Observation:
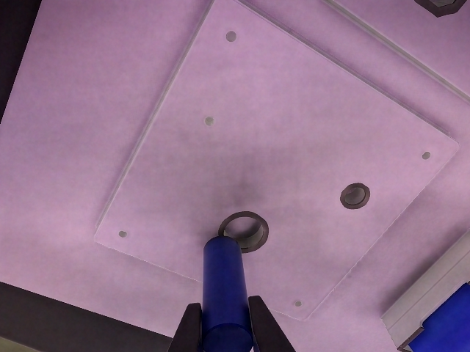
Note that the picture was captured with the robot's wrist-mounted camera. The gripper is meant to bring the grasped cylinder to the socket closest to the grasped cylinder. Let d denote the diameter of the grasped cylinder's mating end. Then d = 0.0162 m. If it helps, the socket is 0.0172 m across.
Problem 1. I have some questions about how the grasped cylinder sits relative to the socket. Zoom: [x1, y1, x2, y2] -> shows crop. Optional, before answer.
[110, 152, 310, 352]
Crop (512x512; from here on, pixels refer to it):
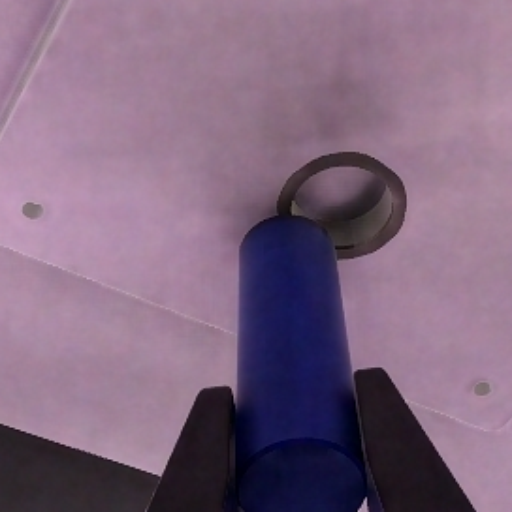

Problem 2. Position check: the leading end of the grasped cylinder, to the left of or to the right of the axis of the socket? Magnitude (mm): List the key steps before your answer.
Leading end at (287, 253), socket at (342, 208)
Gap along the axis ≈ 2.8 mm
Pushed straight in, it lands at (286, 243)
Its miss has a component of 59.4 px to the left
Scale that way ≈ 5.94 px/mm
Offset = 59.4 / 5.94 = 10.0 mm
So: Left, 10.0 mm

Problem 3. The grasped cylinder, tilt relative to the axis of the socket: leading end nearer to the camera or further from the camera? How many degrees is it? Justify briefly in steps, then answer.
Leading end at (287, 253)
30 mm back along its center line: (293, 377)
If it were straight, that would be at (296, 389)
The difference has a component of 12.1 px nearer to the camera
At about 5.24 px/mm, that's 12.1 / 5.24 = 2.3 mm
Its tail end leans asin(2.3 / 30) = 4° that way, so its leading end points further from the camera
So: Further, 4°

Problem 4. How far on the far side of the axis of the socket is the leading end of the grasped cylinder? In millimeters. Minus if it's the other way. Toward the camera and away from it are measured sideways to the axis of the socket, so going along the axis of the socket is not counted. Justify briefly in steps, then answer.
Leading end at (287, 253), socket at (342, 208)
Gap along the axis ≈ 2.8 mm
Pushed straight in, it lands at (286, 243)
Its miss has a component of 28.0 px further from the camera
Scale that way ≈ 4.77 px/mm
Offset = 28.0 / 4.77 = 5.9 mm
So: 5.9
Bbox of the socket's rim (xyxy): [291, 166, 393, 249]
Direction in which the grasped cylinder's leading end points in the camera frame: [-0.06, -0.39, 0.92]
